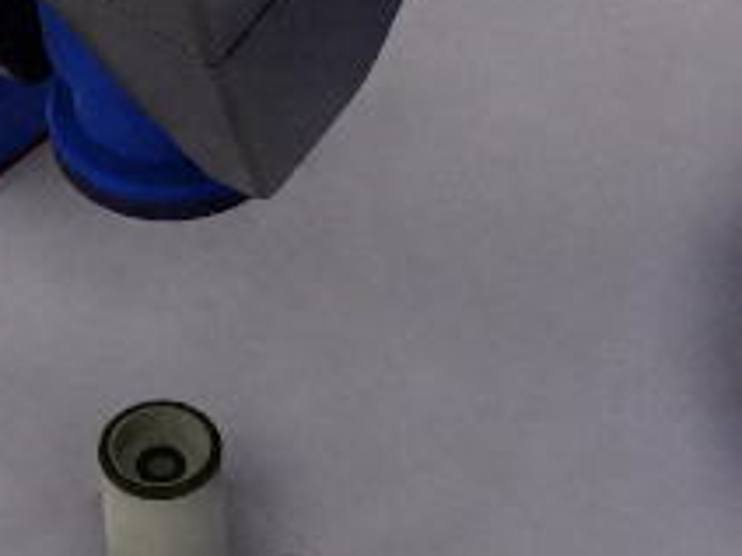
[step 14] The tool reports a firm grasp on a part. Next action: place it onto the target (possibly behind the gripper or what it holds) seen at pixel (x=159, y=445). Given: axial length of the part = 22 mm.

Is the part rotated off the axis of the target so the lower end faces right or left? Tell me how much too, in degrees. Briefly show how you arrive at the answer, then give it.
Lower end at (174, 136)
10 mm back along its center line: (162, 17)
If it were straight, that would be at (166, 12)
The difference has a component of 5.0 px left
At about 17.84 px/mm, that's 5.0 / 17.84 = 0.3 mm
Its tail end leans asin(0.3 / 10) = 2° that way, so its lower end points right
So: Right, 2°
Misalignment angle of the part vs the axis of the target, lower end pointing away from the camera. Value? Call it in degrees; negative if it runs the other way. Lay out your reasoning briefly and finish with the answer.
If it were straight, the part would be seen about 44° from end-on
It's seen about 42° from end-on
Its tail end leans 44 - 42 = 2° closer to the camera, so its lower end points farther from the camera
So: 2
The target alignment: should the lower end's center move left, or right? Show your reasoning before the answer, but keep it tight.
Lower end at (174, 136), target at (159, 445)
Gap along the axis ≈ 30.4 mm
Pushed straight on, it lands at (193, 450)
Its miss has a component of 33.9 px right
Scale that way ≈ 14.85 px/mm
Offset = 33.9 / 14.85 = 2.3 mm
So: Left
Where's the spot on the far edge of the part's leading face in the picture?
(167, 45)
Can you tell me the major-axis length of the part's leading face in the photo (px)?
247 px
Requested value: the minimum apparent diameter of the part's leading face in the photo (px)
181 px
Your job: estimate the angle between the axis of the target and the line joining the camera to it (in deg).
38°
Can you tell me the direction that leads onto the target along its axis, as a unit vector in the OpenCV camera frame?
[0.13, 0.60, 0.79]
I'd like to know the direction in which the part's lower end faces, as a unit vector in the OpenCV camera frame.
[0.16, 0.56, 0.81]
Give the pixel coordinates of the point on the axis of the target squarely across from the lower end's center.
(135, 131)
